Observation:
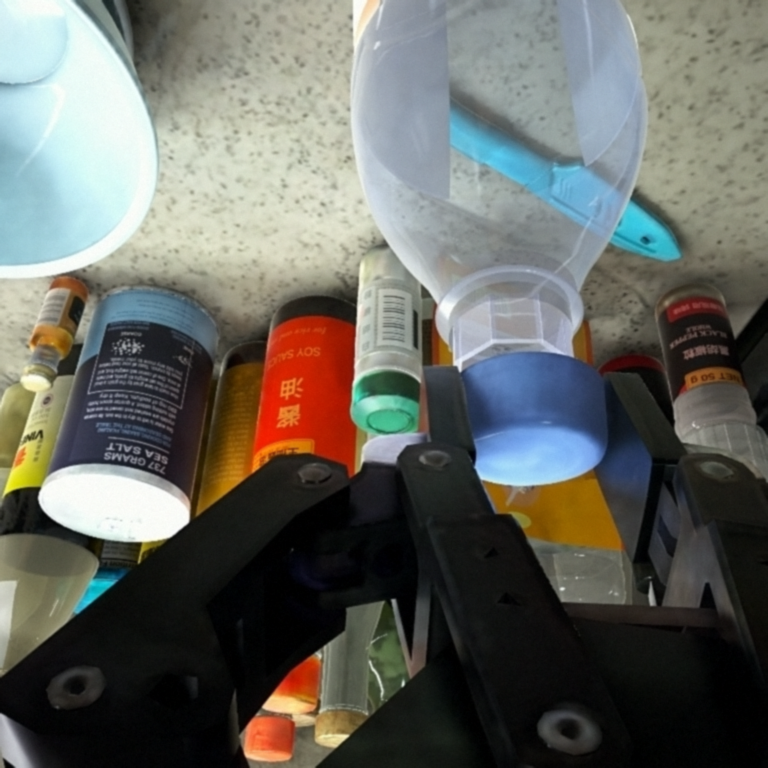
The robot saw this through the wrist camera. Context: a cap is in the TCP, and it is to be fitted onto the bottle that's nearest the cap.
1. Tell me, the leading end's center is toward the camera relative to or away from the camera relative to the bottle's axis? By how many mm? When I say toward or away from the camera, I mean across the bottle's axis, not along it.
toward, 2 mm
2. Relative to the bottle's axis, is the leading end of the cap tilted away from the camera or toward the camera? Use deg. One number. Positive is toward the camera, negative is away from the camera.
+5
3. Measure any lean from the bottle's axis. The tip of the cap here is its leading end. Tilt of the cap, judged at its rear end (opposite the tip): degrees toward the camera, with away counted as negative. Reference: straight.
-5°
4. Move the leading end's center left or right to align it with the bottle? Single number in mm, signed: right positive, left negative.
-2
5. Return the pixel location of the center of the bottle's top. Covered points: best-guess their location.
[512, 375]
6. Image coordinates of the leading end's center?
[525, 391]
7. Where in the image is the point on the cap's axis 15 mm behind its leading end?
[529, 456]
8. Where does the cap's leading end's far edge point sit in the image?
[527, 426]
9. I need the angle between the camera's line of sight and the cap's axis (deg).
61°
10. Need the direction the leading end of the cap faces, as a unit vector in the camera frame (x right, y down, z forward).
[0.03, -0.87, 0.50]
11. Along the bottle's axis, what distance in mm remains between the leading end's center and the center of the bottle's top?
6 mm
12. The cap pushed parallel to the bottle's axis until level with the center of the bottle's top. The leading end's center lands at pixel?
[523, 368]
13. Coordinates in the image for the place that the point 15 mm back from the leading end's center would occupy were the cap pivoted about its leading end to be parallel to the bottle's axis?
[530, 453]
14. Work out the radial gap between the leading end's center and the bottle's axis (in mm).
3 mm
